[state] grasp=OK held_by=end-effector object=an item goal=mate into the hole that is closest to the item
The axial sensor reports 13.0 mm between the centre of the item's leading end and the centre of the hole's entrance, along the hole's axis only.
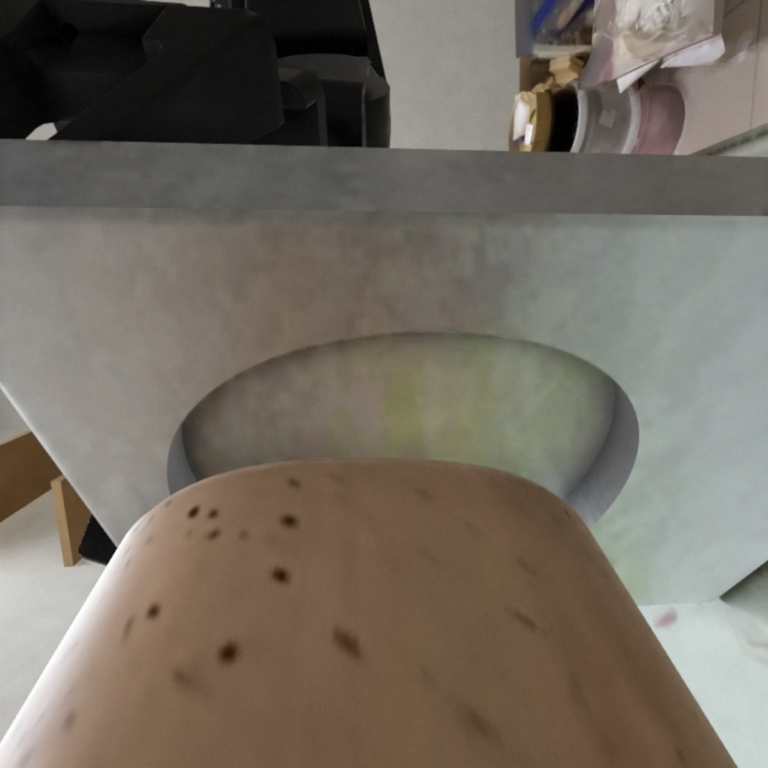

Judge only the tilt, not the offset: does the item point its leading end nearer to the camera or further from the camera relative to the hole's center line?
Further
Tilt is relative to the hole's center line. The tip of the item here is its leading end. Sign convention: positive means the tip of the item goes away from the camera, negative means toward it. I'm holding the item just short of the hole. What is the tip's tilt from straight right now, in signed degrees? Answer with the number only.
1.7
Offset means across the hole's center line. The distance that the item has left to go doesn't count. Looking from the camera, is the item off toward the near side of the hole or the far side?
Far side
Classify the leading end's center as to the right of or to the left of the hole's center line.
Left
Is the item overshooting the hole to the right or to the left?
left
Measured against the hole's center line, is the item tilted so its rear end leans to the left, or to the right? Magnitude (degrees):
Left, 0.9°
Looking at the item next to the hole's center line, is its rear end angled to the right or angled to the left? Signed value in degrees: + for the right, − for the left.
-0.9
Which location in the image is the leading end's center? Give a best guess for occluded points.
(361, 584)
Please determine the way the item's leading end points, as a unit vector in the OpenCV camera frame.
[-0.05, -0.68, 0.73]
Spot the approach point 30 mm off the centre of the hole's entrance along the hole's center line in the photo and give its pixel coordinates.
(425, 687)
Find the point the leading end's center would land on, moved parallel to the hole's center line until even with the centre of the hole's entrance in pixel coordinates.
(359, 518)
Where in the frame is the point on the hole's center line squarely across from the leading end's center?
(412, 573)
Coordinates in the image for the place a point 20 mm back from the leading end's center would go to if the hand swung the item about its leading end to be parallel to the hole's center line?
(366, 721)
